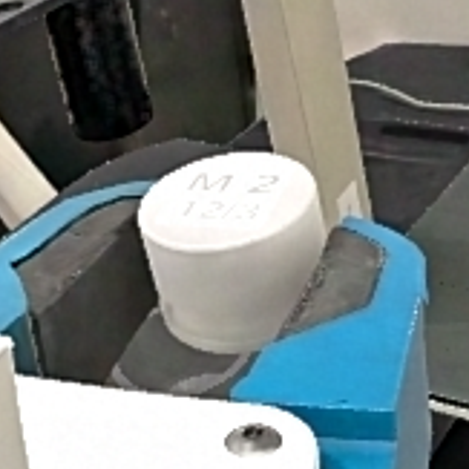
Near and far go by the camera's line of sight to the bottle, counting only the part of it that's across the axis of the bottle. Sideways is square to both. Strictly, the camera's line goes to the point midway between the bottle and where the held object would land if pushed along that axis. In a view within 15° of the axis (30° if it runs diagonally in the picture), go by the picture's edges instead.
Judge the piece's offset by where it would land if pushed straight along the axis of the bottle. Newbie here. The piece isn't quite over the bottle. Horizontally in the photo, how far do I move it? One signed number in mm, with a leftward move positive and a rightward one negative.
+18.6 mm
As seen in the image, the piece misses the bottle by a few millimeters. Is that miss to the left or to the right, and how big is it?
To the right, 18.6 mm
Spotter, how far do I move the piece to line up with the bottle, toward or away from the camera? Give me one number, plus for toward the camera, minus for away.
+5.8 mm
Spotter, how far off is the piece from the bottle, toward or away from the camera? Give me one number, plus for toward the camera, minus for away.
-5.8 mm
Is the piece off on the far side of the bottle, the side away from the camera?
Yes
